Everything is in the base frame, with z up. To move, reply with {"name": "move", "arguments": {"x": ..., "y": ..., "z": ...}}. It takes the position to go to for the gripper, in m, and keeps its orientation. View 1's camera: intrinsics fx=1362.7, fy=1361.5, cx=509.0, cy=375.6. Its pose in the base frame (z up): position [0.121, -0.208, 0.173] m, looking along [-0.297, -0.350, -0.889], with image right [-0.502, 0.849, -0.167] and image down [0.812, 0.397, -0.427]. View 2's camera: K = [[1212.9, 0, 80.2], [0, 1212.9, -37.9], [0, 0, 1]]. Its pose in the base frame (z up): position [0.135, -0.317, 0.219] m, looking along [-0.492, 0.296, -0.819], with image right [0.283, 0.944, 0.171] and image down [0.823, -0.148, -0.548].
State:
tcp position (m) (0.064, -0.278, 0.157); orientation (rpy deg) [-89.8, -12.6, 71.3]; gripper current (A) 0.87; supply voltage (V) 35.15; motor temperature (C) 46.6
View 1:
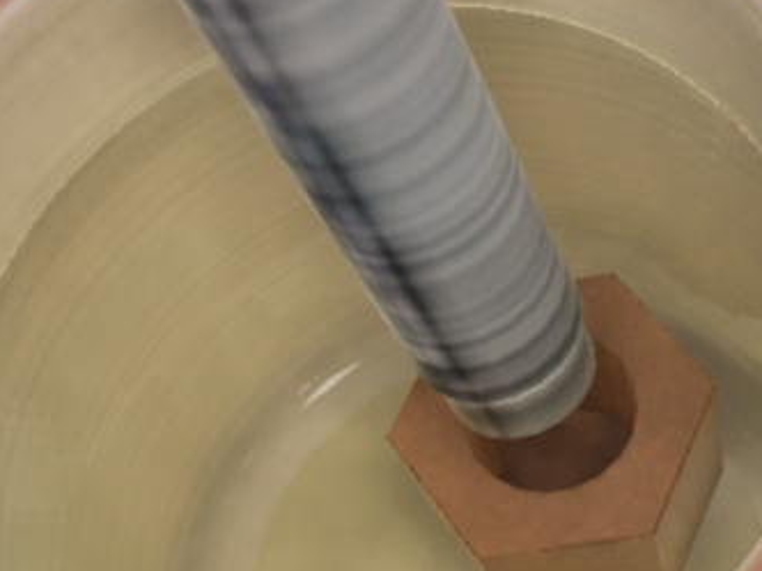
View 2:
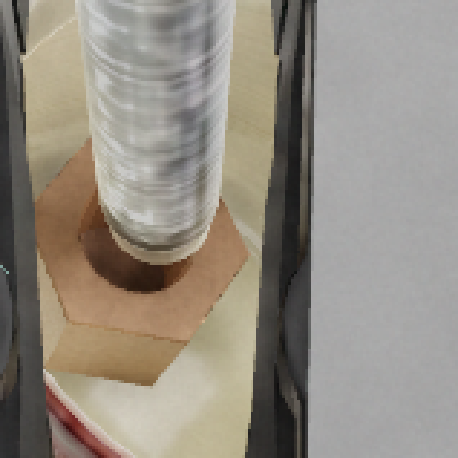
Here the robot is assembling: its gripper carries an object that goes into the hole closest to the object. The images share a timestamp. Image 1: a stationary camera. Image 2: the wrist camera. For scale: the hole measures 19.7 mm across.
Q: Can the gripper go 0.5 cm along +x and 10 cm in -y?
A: {"name": "move", "arguments": {"x": 0.069, "y": -0.378, "z": 0.157}}
